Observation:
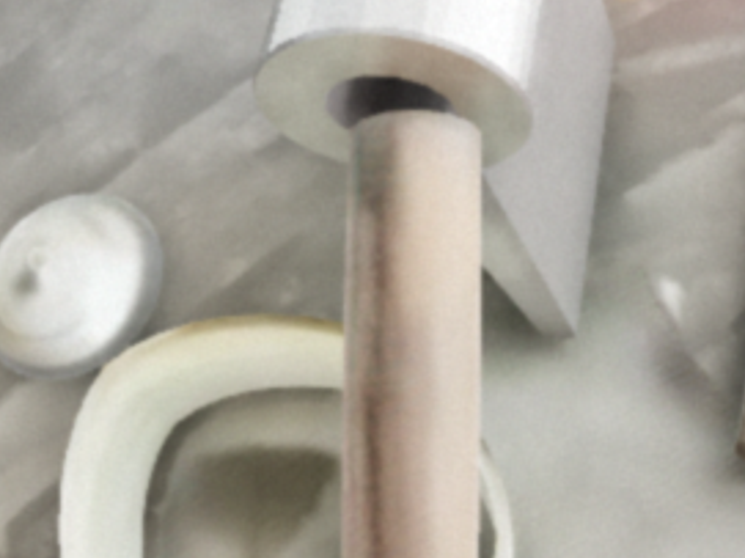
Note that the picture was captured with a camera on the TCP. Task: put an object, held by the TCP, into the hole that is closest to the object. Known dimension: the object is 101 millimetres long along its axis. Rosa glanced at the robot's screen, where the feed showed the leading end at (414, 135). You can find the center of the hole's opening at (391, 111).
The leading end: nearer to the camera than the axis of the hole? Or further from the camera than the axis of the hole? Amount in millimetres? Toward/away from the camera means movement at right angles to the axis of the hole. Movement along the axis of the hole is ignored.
3.3 mm nearer
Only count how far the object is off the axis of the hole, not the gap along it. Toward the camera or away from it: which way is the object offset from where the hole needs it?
Toward
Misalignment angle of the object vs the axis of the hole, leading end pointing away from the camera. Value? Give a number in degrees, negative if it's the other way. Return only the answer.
-6
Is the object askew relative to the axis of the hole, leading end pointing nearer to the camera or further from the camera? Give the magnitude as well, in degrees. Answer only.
6° nearer
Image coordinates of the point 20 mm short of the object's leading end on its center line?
(411, 360)
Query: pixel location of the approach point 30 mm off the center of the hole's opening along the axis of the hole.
(329, 427)
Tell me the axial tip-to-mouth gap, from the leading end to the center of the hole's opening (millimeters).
4.0
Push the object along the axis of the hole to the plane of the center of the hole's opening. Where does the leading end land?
(422, 98)
